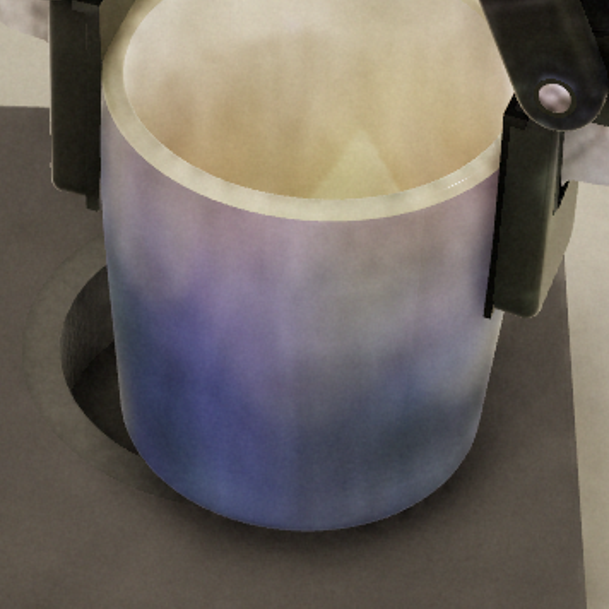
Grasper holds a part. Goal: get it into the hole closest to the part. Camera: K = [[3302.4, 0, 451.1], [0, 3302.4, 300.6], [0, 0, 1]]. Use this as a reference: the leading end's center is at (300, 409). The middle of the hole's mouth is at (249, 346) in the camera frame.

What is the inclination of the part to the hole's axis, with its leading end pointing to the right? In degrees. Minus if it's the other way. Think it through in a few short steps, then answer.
Leading end at (300, 409)
50 mm back along its center line: (315, 158)
If it were straight, that would be at (311, 158)
The difference has a component of 4.3 px to the right
At about 7.08 px/mm, that's 4.3 / 7.08 = 0.6 mm
Its top leans asin(0.6 / 50) = 1° that way, so its leading end points to the left
Answer: -1

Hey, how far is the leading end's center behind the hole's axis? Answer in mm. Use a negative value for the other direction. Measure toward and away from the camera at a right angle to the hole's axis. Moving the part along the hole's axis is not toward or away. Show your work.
Leading end at (300, 409), hole at (249, 346)
Gap along the axis ≈ 2.3 mm
Pushed straight in, it lands at (300, 420)
Its miss has a component of 72.2 px toward the viewer
Scale that way ≈ 4.53 px/mm
Offset = 72.2 / 4.53 = 15.9 mm
Answer: -15.9

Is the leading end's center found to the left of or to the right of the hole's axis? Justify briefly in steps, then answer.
Leading end at (300, 409), hole at (249, 346)
Gap along the axis ≈ 2.3 mm
Pushed straight in, it lands at (300, 420)
Its miss has a component of 52.7 px to the right
Scale that way ≈ 6.51 px/mm
Offset = 52.7 / 6.51 = 8.1 mm
Answer: right
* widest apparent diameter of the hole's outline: 378 px
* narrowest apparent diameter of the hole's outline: 259 px
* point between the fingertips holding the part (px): (310, 245)
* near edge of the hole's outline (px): (243, 482)
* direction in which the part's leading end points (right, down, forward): [-0.07, 0.73, 0.68]
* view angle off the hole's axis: 46°
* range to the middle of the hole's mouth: 51.5 cm
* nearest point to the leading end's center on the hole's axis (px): (250, 335)
